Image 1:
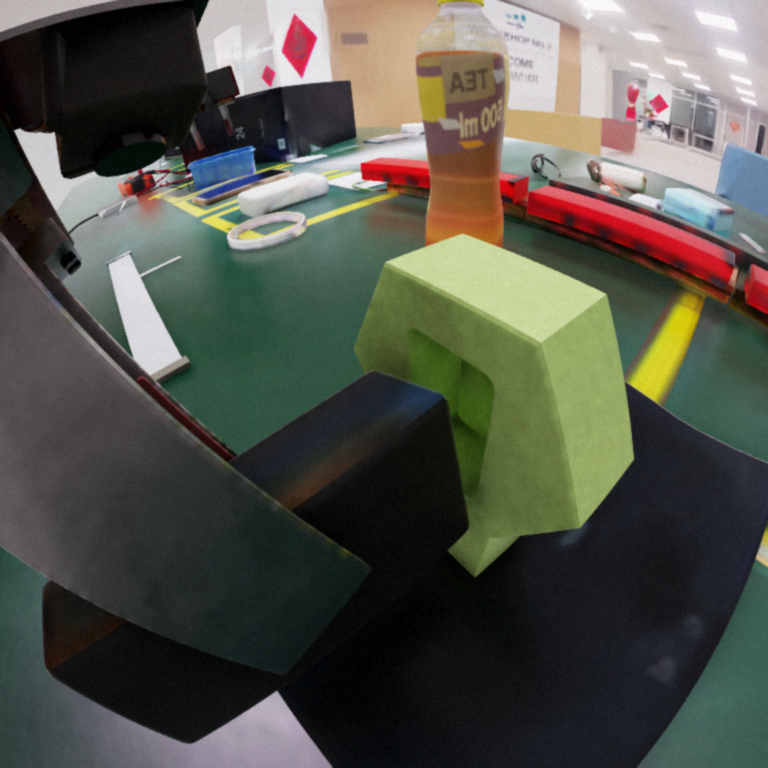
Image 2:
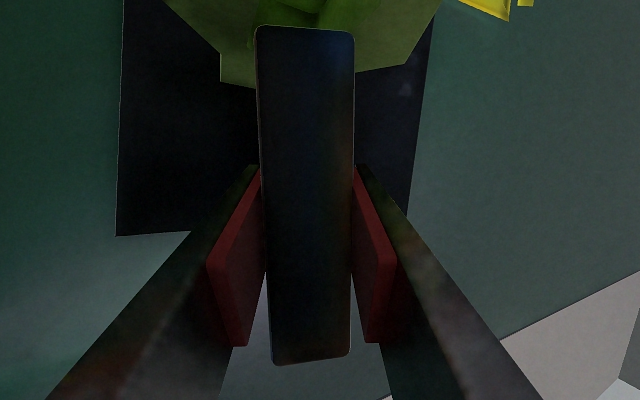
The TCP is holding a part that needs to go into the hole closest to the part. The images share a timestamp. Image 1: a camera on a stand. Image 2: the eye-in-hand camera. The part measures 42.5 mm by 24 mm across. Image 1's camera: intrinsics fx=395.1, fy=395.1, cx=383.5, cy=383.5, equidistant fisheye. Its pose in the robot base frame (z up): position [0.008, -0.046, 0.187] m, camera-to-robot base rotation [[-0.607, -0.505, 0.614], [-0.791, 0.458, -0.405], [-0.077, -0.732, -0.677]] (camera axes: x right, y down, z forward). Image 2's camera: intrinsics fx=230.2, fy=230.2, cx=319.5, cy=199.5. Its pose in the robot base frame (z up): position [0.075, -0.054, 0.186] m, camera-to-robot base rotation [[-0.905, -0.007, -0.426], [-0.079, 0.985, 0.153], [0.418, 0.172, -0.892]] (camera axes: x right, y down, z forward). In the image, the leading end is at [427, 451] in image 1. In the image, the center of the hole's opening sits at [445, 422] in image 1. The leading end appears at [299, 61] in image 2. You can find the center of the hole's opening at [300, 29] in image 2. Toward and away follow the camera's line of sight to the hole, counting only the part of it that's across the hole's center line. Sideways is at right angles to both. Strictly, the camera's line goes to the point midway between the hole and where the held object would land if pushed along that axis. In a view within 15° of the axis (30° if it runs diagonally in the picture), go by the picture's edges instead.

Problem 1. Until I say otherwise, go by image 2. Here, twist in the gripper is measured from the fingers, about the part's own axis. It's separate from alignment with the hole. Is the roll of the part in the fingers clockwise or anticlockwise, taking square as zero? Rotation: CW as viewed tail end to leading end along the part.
Clockwise
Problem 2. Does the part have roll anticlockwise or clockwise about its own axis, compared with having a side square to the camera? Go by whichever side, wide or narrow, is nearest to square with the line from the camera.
Clockwise
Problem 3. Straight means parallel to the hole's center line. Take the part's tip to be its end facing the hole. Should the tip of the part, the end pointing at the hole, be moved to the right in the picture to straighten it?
Yes
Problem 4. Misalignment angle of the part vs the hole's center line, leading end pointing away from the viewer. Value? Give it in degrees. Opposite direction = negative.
-1
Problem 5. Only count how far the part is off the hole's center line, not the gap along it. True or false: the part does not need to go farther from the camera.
True
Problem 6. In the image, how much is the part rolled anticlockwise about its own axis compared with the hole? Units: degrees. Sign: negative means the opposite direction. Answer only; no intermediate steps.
+15
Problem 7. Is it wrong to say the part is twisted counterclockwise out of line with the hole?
No
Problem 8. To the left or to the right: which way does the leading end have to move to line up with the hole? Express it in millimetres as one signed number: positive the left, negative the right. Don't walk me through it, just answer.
0
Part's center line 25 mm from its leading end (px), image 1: [346, 516]
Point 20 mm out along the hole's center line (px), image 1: [378, 467]
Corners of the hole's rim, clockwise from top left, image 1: [407, 323], [496, 380], [474, 503], [413, 448]
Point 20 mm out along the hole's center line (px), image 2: [296, 102]
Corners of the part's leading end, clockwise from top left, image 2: [253, 18], [356, 27], [324, 84], [266, 82]
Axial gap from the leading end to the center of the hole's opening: 7 mm
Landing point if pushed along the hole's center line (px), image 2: [301, 37]
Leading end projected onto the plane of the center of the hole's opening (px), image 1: [449, 436]
